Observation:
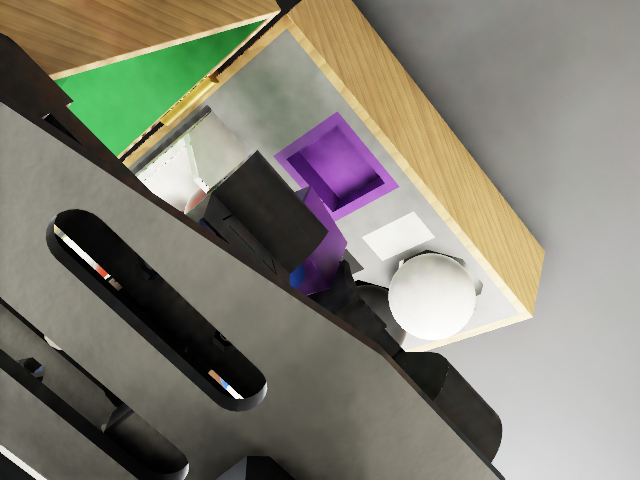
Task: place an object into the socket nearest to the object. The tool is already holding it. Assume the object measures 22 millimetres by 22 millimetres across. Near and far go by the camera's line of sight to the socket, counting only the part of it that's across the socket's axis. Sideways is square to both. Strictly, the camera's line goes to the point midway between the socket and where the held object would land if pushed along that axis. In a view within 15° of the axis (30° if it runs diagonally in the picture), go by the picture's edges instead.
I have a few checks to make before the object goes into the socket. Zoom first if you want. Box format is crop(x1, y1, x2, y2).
crop(200, 60, 420, 280)
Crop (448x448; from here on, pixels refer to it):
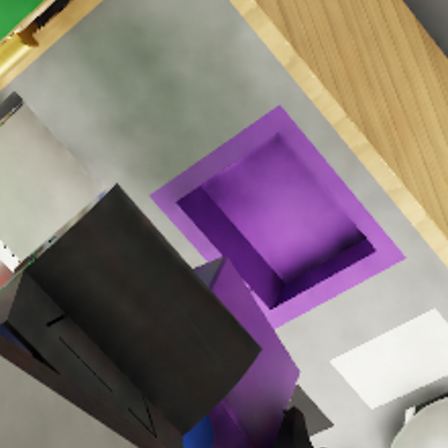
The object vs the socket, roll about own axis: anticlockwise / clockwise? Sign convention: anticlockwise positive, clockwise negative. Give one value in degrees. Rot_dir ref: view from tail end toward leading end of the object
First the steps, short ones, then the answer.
Across its leading end, its midline runs from (165, 278) to (241, 394)
Matched to the socket, that would run from (155, 283) to (251, 389)
So it's rolled about 10° clockwise
Answer: -10
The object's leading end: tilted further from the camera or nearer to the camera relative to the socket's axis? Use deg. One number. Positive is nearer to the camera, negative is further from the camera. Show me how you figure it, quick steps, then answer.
If it were straight, the object would be seen about 45° from end-on
It's seen about 38° from end-on
Its tail end leans 45 - 38 = 7° nearer to the camera, so its leading end points further from the camera
Answer: -7
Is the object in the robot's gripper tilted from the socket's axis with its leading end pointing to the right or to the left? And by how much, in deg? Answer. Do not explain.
Left, 4 degrees
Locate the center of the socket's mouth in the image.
(274, 226)
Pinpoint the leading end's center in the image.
(204, 337)
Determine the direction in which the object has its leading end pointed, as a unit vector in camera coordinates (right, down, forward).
[0.25, -0.57, 0.79]
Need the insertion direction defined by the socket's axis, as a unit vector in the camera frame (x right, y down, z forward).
[0.36, -0.60, 0.71]
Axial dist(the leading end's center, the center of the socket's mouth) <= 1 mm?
No
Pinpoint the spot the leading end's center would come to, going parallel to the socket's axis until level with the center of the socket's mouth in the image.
(276, 226)
